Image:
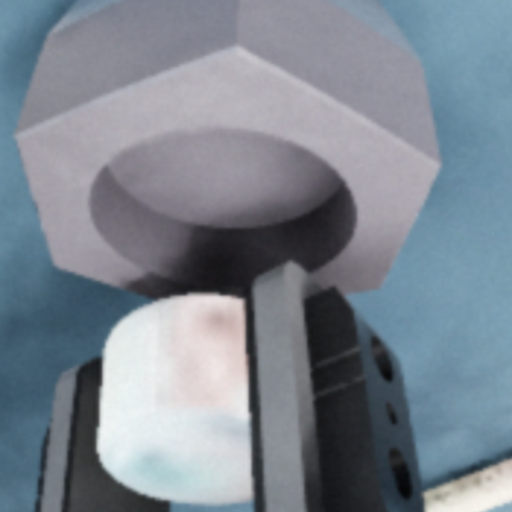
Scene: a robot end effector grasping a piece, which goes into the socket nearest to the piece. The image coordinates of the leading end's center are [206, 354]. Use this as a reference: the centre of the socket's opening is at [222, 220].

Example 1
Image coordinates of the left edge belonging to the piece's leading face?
[106, 351]
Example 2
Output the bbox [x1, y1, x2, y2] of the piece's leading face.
[106, 289, 306, 405]
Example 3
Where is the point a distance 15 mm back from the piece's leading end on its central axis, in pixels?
[204, 438]
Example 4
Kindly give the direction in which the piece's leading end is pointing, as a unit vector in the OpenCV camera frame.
[0.01, -0.84, 0.54]
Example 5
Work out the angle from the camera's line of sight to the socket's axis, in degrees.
54.0 degrees
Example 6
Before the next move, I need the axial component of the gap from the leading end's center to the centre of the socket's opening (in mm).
8.9 mm
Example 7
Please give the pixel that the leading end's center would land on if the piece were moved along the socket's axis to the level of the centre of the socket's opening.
[209, 305]
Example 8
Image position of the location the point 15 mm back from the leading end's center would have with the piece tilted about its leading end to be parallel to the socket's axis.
[200, 445]
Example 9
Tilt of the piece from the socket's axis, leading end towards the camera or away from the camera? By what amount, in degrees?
away, 10.3 degrees
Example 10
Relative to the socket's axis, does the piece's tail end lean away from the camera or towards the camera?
towards
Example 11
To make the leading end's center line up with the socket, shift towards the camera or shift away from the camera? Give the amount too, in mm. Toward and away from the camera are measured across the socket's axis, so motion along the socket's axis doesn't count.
towards, 23.9 mm
